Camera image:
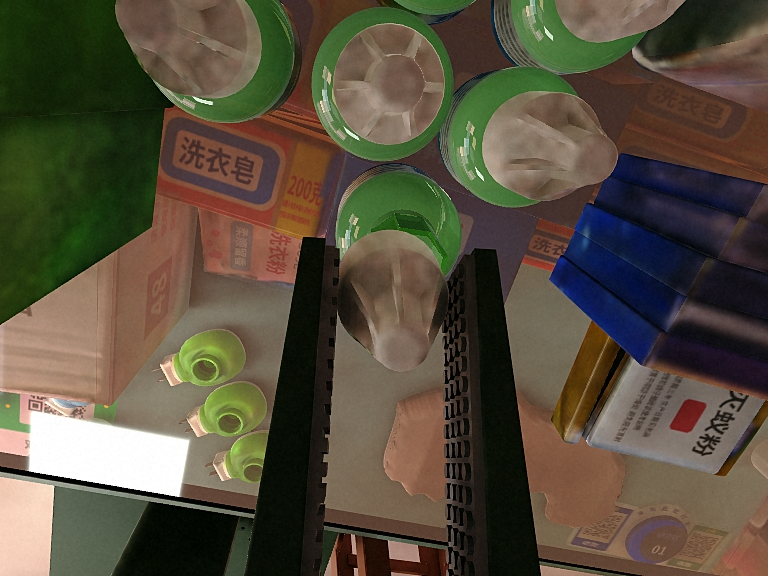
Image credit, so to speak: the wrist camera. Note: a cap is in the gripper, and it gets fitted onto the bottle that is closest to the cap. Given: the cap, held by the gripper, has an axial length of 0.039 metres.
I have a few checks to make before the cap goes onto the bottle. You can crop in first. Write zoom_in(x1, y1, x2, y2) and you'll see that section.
zoom_in(260, 160, 490, 390)
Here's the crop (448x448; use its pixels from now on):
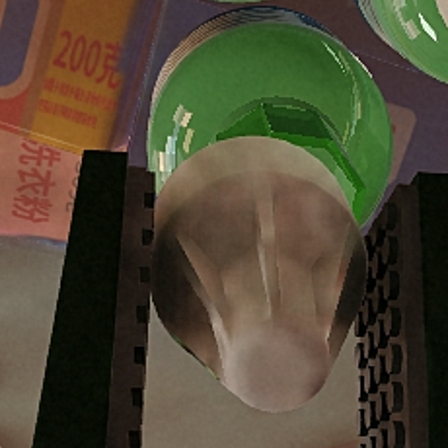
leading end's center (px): (250, 233)
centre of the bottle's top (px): (288, 206)
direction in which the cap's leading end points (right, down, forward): [-0.06, -0.35, 0.94]
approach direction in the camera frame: [-0.06, -0.37, 0.93]
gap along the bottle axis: 0.26 cm
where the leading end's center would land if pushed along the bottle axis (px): (249, 227)
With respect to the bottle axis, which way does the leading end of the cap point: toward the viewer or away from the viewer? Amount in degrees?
1.6° away
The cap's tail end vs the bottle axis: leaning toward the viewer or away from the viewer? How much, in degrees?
1.6° toward
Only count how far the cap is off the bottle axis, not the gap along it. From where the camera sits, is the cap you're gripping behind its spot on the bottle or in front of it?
Behind
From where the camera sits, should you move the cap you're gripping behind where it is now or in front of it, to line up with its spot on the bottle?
In front
